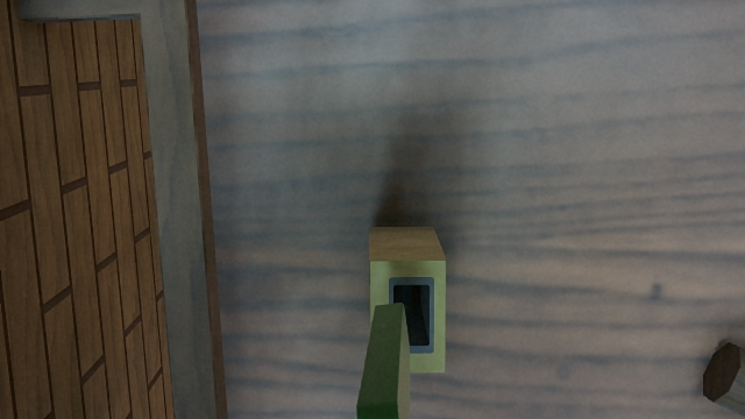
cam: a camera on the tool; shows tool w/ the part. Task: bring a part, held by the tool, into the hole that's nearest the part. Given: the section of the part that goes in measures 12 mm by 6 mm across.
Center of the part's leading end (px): [392, 328]
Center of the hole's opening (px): [411, 315]
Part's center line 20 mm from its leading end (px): [390, 357]
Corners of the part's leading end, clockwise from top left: [375, 307], [404, 303], [410, 349], [381, 353]
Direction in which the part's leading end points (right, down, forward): [0.05, -0.14, 0.99]
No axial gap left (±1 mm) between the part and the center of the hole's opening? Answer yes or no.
No
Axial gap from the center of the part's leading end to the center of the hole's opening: 11.0 mm
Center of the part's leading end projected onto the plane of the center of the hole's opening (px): [391, 314]
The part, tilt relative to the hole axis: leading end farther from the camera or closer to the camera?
Farther
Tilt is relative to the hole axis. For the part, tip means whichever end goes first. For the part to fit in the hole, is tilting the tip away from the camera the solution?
No
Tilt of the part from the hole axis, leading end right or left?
Right
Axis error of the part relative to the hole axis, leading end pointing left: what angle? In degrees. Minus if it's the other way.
-3
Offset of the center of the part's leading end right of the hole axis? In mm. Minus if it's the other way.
-4.4
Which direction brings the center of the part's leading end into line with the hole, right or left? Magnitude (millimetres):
4.4 mm right
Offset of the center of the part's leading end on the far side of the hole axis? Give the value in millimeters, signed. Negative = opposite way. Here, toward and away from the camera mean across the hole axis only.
-0.9
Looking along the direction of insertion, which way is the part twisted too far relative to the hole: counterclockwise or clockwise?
counterclockwise
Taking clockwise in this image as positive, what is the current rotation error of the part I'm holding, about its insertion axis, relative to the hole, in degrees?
-7°
